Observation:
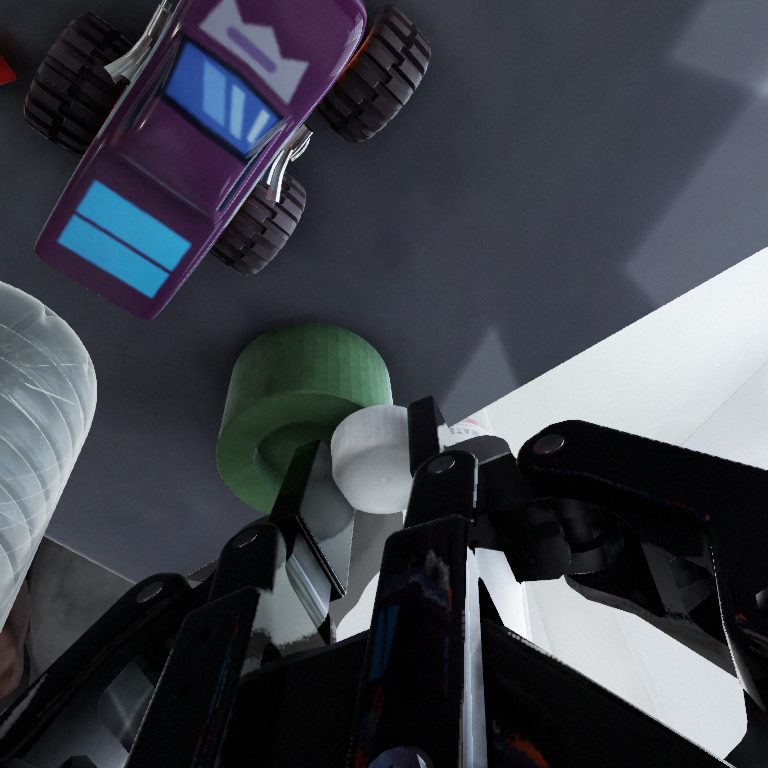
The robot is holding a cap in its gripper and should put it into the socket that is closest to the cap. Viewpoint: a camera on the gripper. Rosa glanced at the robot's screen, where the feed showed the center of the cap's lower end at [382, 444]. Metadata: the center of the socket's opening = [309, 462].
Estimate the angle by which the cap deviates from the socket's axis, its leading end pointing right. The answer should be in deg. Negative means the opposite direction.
0
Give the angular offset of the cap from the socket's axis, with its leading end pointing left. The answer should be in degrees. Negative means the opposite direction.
0
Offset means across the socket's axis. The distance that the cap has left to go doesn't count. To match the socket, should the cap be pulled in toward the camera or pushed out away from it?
Pushed out
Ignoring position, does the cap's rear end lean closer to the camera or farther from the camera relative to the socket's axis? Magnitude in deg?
0°
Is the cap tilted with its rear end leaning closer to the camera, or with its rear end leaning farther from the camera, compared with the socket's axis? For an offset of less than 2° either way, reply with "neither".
neither
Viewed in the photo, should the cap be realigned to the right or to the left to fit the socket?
Left
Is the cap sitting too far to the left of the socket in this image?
No
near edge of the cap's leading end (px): [383, 404]
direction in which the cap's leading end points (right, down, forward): [-0.08, -0.61, 0.79]
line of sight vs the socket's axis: 45°
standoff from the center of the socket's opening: 2.0 mm
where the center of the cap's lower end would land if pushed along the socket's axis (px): [382, 439]
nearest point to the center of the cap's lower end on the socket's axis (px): [308, 467]
